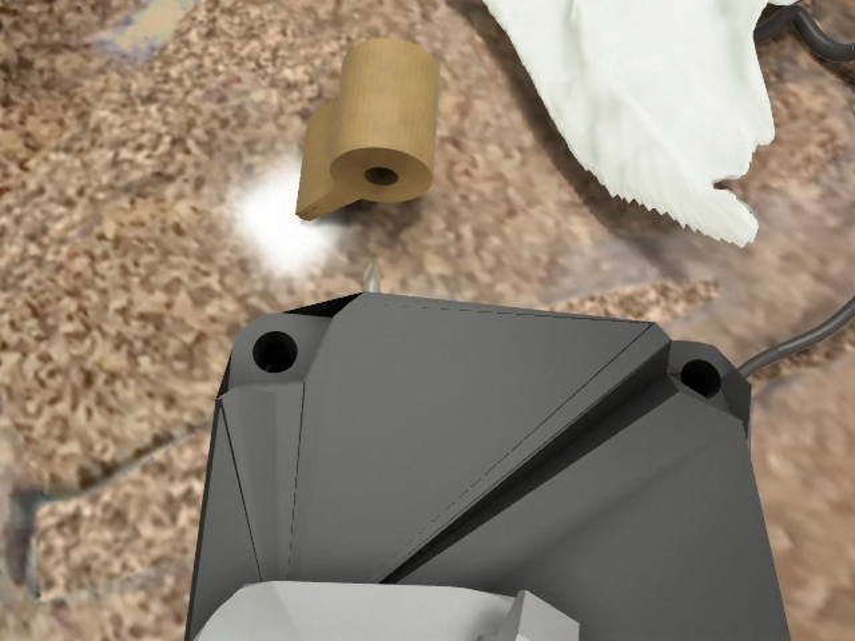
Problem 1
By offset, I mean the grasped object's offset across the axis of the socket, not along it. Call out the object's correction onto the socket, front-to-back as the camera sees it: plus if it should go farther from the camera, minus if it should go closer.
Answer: -7 mm
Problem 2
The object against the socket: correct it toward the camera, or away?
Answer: toward the camera
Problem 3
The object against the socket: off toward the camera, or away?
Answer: away
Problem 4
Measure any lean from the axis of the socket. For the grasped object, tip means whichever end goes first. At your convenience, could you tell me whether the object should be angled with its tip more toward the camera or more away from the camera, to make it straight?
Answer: Toward
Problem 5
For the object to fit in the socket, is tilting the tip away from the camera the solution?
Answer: No
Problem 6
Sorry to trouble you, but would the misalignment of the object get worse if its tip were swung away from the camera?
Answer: Yes
